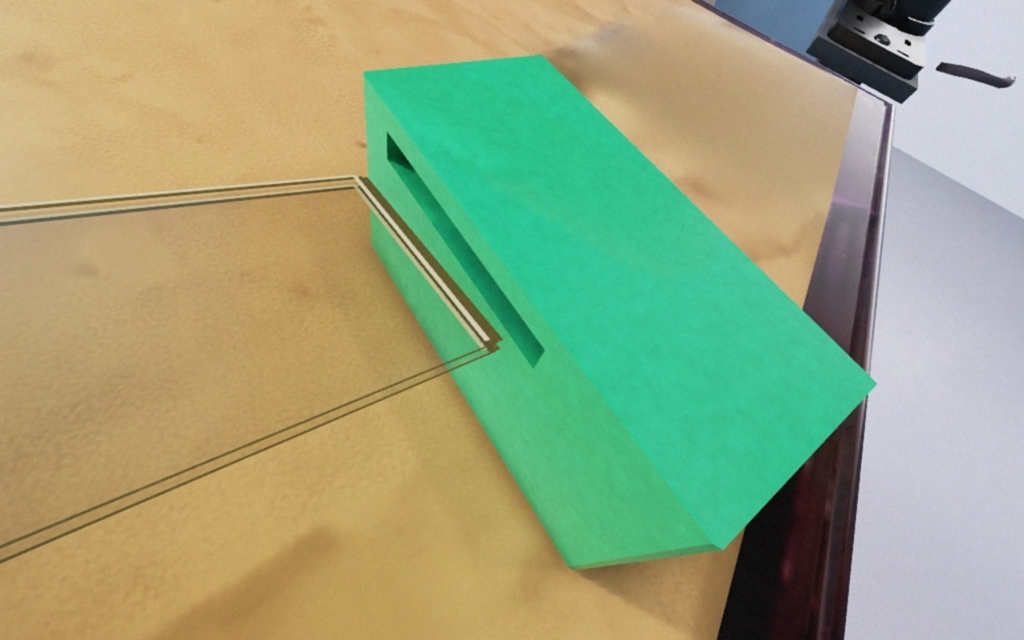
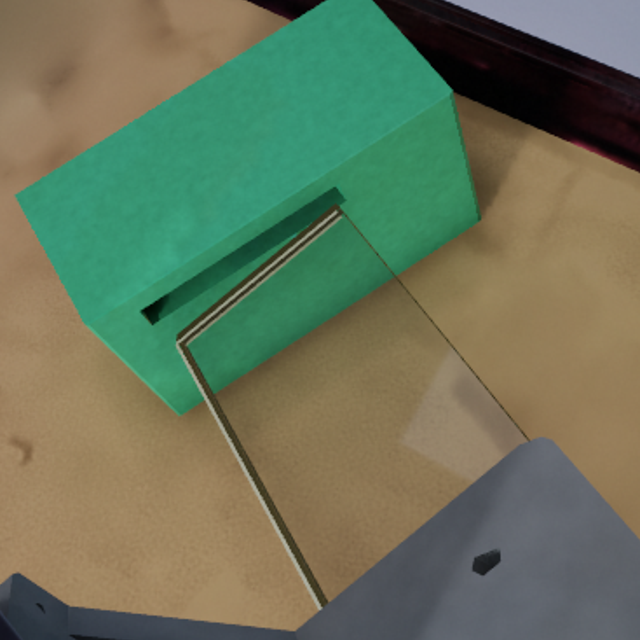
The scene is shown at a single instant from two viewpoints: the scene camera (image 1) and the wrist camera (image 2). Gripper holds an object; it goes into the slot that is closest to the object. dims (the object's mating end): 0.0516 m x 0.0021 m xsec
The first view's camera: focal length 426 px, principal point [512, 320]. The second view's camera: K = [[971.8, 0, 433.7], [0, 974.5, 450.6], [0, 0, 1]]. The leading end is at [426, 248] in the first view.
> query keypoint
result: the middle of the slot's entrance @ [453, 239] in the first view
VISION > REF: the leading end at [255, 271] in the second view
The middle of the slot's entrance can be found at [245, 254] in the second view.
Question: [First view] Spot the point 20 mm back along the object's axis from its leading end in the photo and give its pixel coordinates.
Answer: [312, 273]

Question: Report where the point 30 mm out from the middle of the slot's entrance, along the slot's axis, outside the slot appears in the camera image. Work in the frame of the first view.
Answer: [285, 293]

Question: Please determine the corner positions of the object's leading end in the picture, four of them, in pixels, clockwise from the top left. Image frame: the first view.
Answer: [366, 175], [509, 337], [506, 346], [366, 185]

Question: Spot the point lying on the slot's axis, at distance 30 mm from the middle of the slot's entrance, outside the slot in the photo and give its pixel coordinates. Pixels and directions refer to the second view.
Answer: [303, 342]

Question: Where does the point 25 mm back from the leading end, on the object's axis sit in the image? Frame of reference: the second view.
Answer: [299, 337]

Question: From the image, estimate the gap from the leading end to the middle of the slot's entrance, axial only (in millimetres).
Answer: 6

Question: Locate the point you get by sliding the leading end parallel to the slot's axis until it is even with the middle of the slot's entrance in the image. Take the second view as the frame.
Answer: [245, 255]

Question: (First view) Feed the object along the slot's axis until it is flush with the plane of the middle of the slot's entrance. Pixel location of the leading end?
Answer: [453, 240]

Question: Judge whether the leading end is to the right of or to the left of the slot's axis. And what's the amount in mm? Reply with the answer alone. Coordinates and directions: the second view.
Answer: 0 mm

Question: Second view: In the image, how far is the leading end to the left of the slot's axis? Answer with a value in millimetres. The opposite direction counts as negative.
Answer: 0

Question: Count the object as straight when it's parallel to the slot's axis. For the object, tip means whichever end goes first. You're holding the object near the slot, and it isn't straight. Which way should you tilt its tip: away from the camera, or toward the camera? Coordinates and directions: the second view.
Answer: toward

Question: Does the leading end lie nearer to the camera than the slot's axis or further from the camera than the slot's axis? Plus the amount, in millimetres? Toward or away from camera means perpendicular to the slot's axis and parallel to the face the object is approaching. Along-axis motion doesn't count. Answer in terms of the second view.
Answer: 0 mm

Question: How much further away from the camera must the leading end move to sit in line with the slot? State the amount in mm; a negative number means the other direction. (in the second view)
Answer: 0

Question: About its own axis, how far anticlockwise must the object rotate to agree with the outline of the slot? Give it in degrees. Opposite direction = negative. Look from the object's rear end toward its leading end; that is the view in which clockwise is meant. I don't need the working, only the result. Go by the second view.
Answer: -11

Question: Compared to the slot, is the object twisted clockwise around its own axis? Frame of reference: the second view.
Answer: no

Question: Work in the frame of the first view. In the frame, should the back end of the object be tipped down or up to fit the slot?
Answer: down

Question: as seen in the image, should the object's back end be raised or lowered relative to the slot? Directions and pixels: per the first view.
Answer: it should be lowered.
